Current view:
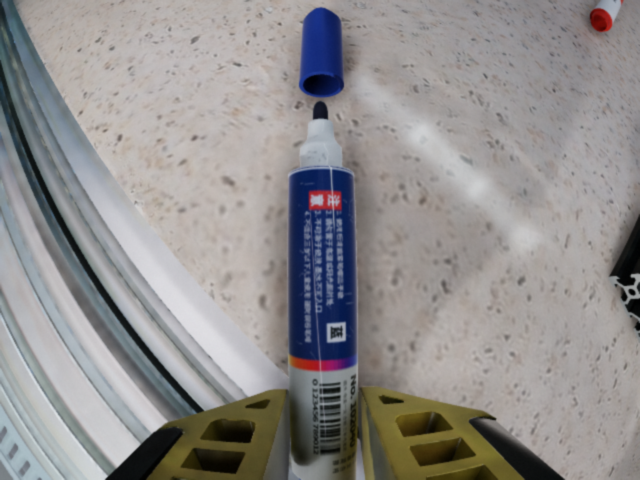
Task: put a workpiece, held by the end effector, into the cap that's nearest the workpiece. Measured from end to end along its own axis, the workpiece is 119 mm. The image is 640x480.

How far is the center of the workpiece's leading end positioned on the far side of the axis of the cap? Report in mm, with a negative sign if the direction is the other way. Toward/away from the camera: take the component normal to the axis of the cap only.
-8.2

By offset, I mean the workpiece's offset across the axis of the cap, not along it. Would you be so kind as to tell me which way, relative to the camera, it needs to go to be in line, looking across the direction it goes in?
Away from the camera

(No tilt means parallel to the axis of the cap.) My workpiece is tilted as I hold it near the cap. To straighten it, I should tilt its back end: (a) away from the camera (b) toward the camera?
b

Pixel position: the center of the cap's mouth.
[321, 85]

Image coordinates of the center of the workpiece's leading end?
[320, 101]

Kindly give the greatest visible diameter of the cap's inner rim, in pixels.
36 px

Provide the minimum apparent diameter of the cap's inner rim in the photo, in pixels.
21 px

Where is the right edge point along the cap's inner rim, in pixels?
[339, 85]

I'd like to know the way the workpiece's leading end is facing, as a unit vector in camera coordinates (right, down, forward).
[-0.01, -1.00, 0.10]

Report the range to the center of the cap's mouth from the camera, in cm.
11.5 cm

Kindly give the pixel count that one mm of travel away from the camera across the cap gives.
1.7

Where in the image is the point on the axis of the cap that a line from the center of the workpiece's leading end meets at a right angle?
[321, 115]

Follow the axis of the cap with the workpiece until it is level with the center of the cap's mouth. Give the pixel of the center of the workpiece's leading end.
[320, 70]

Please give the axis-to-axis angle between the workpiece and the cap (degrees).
4°
